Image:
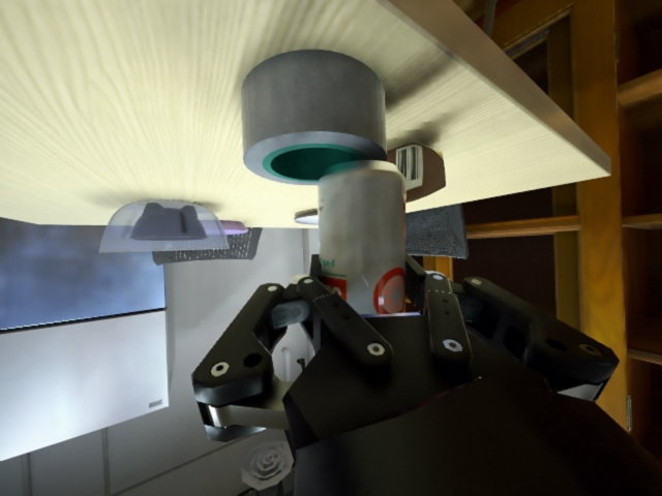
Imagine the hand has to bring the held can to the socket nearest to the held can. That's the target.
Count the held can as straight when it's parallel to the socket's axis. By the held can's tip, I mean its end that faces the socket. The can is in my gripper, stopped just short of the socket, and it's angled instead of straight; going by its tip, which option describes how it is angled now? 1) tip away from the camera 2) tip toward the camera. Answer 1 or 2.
2

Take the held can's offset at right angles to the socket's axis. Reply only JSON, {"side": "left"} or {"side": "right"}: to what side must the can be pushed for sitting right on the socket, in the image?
{"side": "left"}
